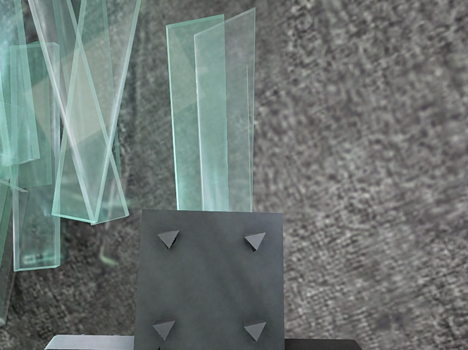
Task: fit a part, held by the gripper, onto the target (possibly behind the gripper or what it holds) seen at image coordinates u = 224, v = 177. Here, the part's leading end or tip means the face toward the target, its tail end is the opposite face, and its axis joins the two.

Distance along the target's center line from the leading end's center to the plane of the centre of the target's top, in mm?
Unclear from nearly end-on: roughly 3 to 21 mm. A side view would help.

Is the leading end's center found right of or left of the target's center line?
left

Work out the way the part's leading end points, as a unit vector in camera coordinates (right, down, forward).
[0.16, -0.13, 0.98]

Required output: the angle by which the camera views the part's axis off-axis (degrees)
12

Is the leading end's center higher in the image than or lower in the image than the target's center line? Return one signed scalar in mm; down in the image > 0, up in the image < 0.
-4.6

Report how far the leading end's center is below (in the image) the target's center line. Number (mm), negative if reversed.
-4.6

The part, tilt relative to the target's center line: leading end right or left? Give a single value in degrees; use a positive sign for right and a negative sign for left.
0

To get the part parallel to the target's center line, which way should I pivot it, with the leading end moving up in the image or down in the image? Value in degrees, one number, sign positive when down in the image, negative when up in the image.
-2

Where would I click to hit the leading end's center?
(203, 168)

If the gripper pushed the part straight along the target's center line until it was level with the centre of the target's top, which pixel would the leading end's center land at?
(207, 167)
